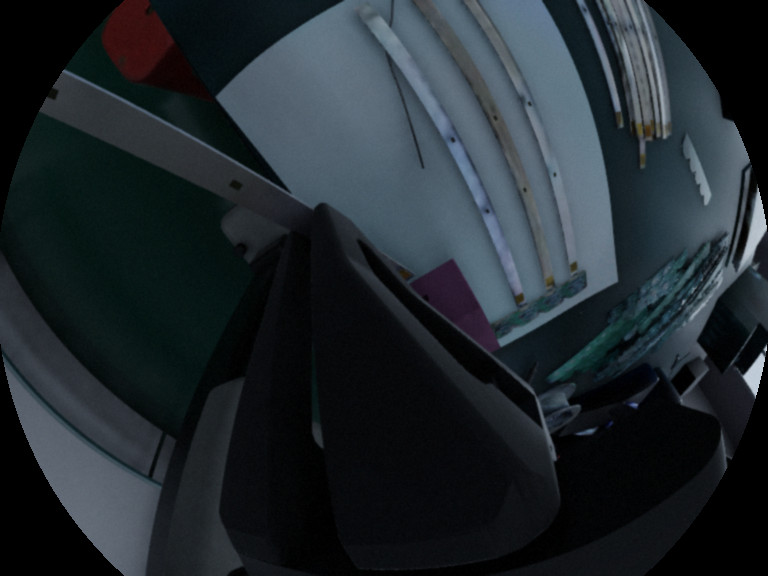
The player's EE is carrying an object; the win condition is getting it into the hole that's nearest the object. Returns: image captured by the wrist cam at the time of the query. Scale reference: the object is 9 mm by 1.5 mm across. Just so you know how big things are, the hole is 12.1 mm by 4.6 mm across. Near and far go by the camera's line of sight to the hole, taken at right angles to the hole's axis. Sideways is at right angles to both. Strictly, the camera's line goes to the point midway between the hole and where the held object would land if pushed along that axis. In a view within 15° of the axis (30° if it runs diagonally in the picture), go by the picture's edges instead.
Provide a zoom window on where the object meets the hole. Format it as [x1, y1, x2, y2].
[380, 250, 480, 350]
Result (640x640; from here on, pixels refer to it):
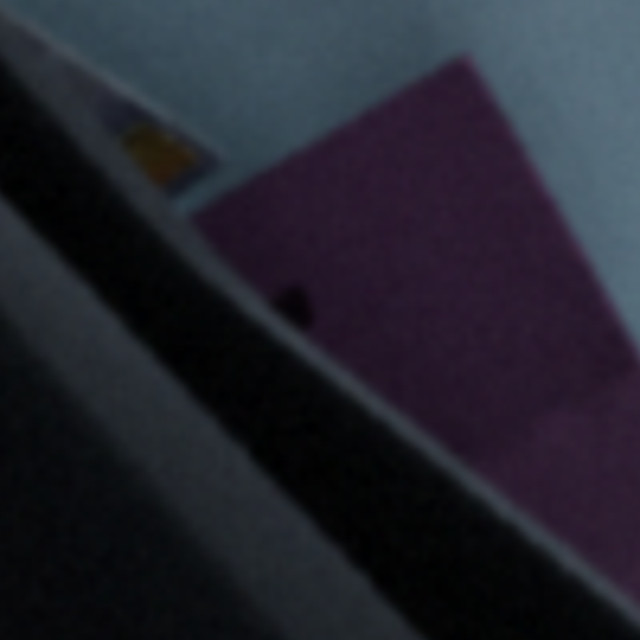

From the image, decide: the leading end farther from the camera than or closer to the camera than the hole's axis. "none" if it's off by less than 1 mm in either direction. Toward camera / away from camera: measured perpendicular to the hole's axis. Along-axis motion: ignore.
Farther

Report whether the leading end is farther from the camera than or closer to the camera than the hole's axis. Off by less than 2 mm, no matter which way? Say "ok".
Farther

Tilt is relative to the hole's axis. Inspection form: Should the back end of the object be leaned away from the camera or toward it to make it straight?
The back end should be leaned 18° away from the camera.

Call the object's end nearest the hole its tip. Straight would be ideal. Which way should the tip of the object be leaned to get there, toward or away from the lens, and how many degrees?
Toward the lens, 18°
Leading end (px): [176, 188]
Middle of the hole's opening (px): [244, 340]
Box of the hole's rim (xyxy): [173, 283, 317, 397]
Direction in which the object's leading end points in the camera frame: [0.49, 0.21, 0.85]
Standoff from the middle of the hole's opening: 13.7 mm
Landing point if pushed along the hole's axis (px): [252, 279]
